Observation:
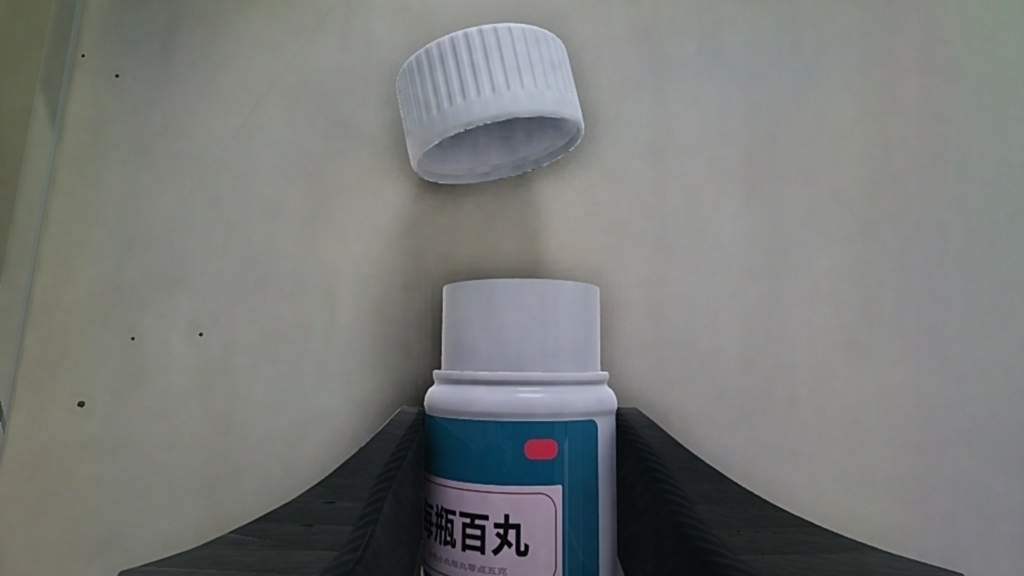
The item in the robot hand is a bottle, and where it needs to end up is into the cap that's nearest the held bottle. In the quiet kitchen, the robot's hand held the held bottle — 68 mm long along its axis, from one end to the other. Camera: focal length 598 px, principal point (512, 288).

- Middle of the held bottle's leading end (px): (521, 289)
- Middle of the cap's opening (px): (499, 153)
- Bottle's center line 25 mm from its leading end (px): (520, 419)
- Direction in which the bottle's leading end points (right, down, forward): [0.01, -0.99, 0.13]
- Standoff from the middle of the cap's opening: 28 mm
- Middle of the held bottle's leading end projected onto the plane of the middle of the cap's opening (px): (491, 154)
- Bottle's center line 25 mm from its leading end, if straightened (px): (549, 416)
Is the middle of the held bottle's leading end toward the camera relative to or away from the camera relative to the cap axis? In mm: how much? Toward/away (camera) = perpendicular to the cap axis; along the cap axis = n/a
0 mm
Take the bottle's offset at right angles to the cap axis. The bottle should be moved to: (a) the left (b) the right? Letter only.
b
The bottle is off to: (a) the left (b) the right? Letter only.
a
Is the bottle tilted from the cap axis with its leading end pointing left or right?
Right
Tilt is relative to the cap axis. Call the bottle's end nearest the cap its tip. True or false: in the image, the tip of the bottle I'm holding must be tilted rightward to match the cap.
False
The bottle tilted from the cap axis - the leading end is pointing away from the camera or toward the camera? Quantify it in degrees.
Away, 1.4°
